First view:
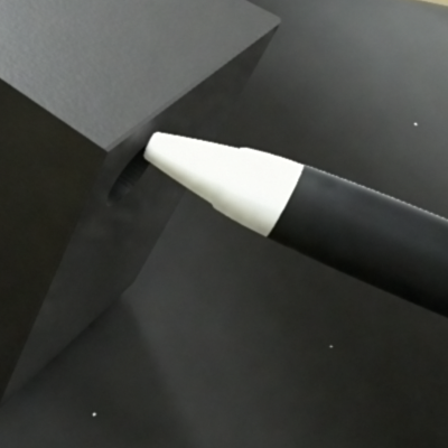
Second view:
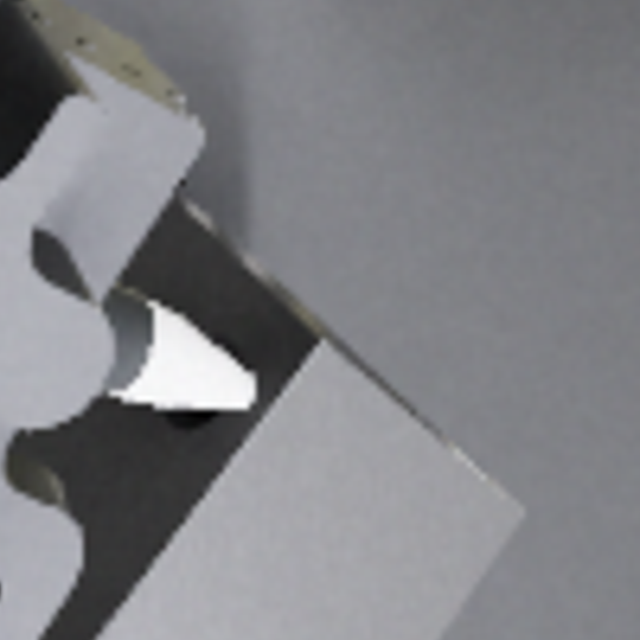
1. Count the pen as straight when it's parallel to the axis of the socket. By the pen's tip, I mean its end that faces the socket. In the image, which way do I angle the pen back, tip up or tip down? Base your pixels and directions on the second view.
Tip down

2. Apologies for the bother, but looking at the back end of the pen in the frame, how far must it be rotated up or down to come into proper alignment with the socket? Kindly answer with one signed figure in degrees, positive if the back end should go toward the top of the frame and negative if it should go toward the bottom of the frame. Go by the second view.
+13°

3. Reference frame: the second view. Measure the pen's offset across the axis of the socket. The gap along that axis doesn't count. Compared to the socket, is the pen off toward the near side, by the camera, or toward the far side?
Toward the near side, 9.3 mm.

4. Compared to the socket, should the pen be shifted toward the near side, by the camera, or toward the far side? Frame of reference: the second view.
Toward the far side, 9.3 mm.

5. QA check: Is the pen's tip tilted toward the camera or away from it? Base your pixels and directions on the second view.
The tip is tilted 3° away from the camera.

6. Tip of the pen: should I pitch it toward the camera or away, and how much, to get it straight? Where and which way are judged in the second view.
Toward, 3°
